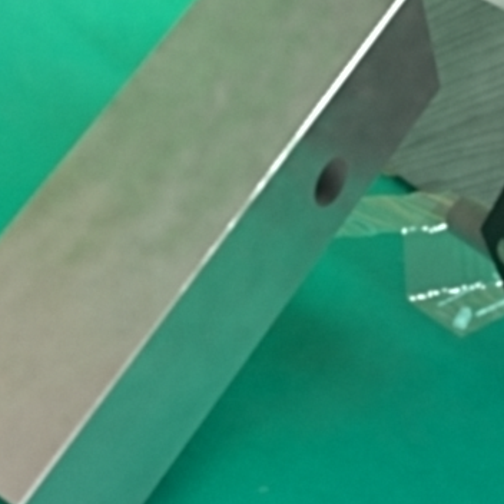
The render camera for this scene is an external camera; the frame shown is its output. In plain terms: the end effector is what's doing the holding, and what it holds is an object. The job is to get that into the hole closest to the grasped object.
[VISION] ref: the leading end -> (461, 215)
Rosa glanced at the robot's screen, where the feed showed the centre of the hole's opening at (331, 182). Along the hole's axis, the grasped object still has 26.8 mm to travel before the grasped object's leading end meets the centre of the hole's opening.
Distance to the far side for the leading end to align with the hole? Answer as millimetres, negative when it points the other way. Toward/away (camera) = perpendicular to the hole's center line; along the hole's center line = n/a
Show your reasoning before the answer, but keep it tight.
Leading end at (461, 215), hole at (331, 182)
Gap along the axis ≈ 26.8 mm
Pushed straight in, it lands at (343, 155)
Its miss has a component of 0.5 px to the near side
Scale that way ≈ 2.56 px/mm
Offset = 0.5 / 2.56 = 0.2 mm
Answer: 0.2
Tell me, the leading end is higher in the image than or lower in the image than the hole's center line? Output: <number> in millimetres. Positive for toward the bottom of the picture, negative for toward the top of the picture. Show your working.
Leading end at (461, 215), hole at (331, 182)
Gap along the axis ≈ 26.8 mm
Pushed straight in, it lands at (343, 155)
Its miss has a component of 29.1 px toward the top of the picture
Scale that way ≈ 5.28 px/mm
Offset = 29.1 / 5.28 = 5.5 mm
Answer: -5.5
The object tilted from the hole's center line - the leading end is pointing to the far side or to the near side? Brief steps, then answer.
If it were straight, the object would be seen about 70° from end-on
It's seen about 48° from end-on
Its tail end leans 70 - 48 = 22° to the near side, so its leading end points to the far side
Answer: Far side
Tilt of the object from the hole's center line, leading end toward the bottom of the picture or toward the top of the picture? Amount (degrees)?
Up, 5°
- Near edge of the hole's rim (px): (318, 176)
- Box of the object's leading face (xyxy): [444, 195, 478, 235]
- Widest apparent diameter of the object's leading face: 44 px
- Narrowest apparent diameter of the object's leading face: 30 px
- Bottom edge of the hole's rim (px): (319, 207)
